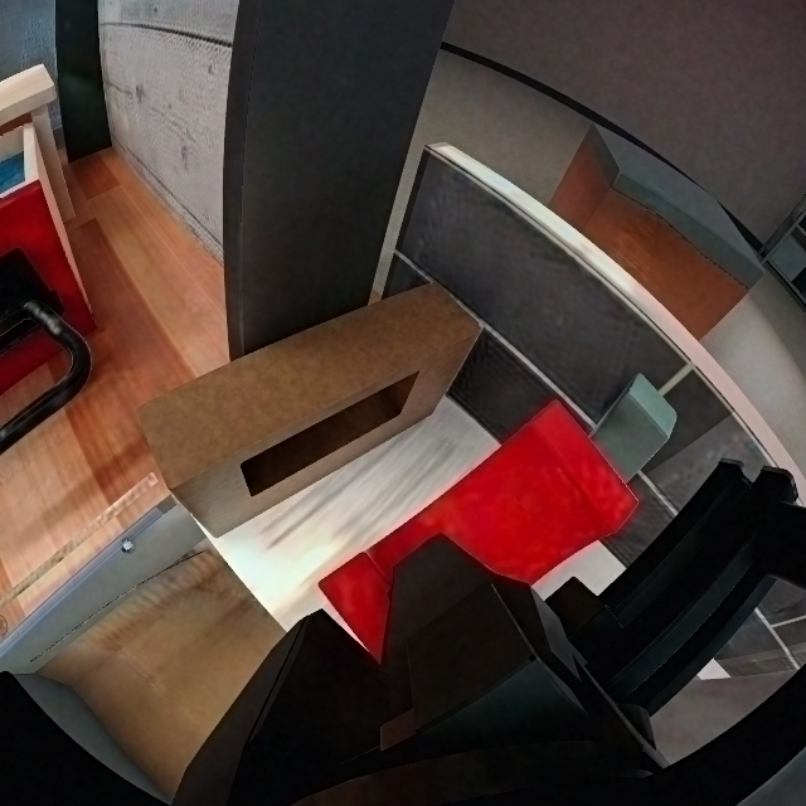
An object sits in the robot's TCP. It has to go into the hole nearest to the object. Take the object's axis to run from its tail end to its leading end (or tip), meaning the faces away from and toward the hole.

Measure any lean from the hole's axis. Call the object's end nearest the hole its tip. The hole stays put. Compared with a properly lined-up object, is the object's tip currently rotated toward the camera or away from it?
The tip is rotated 2° toward the camera.

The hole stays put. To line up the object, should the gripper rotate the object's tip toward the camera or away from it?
Rotate the tip 2° away from the camera.

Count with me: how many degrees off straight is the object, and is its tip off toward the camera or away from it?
2 degrees, toward the camera.

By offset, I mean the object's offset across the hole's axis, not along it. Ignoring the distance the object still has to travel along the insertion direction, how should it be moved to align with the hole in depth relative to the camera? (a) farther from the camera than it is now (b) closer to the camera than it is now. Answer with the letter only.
a

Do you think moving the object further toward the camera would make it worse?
Yes

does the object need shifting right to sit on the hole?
no

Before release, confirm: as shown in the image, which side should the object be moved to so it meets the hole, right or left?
Left
